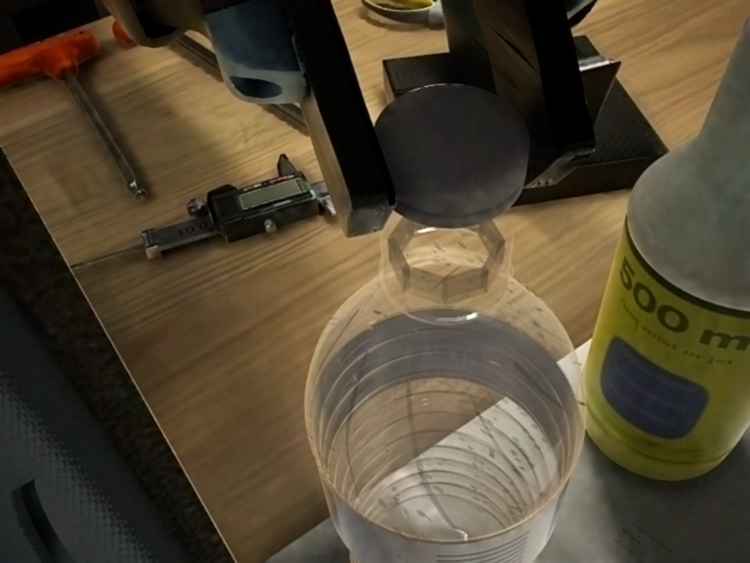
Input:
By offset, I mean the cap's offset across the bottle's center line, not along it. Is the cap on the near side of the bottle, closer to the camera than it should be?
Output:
No
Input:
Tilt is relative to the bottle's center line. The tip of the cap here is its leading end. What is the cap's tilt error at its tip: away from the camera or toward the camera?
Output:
The tip is off by 6° away from the camera.
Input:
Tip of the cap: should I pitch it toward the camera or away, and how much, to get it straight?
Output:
Toward, 6°
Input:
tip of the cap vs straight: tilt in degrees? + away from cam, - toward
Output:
+6°
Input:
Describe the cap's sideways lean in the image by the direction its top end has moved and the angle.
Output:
Right, 2°
